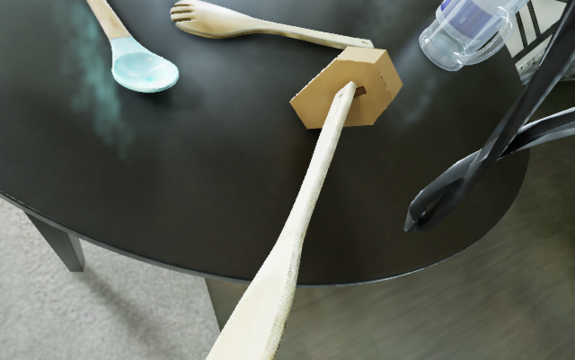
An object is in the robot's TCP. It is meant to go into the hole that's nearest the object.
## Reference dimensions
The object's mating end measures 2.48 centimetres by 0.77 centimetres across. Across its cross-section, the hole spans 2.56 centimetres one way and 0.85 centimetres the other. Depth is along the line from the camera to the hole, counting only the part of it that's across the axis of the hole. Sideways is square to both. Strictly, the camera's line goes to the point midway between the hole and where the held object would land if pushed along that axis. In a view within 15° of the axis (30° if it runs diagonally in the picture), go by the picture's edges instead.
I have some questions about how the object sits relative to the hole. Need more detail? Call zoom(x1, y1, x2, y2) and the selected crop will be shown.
zoom(280, 30, 380, 130)
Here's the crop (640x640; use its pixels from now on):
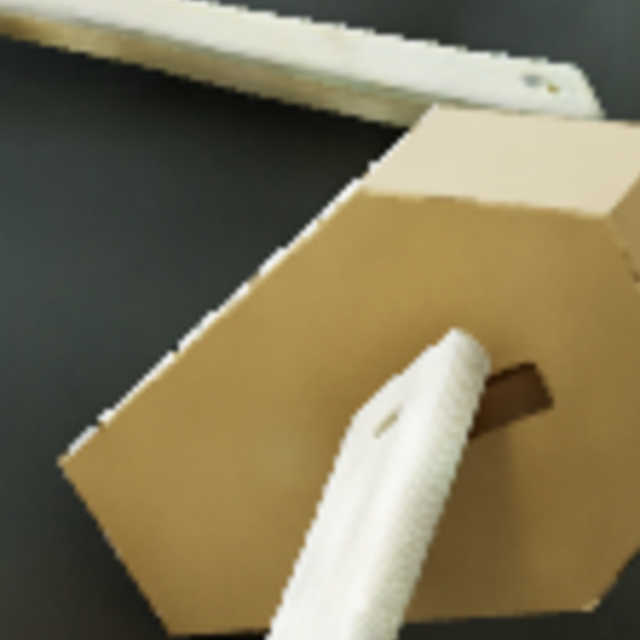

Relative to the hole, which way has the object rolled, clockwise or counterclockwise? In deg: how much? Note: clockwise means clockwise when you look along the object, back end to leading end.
Counterclockwise, 13°

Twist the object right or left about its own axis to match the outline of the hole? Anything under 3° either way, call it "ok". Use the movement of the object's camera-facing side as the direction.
Right

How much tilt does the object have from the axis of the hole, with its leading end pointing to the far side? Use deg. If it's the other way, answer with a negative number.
8

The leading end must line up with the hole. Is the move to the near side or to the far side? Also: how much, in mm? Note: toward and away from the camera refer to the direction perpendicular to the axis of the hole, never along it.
0 mm

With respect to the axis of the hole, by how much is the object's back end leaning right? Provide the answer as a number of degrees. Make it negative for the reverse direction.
10

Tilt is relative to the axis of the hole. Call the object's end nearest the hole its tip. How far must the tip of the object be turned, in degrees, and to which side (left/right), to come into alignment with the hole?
10 degrees, right
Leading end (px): (424, 382)
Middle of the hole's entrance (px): (477, 408)
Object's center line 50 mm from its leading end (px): (353, 554)
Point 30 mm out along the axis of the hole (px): (398, 506)
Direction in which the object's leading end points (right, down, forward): [0.32, -0.67, 0.67]
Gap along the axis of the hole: 4 mm
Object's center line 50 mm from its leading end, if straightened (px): (280, 550)
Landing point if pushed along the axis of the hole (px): (433, 370)
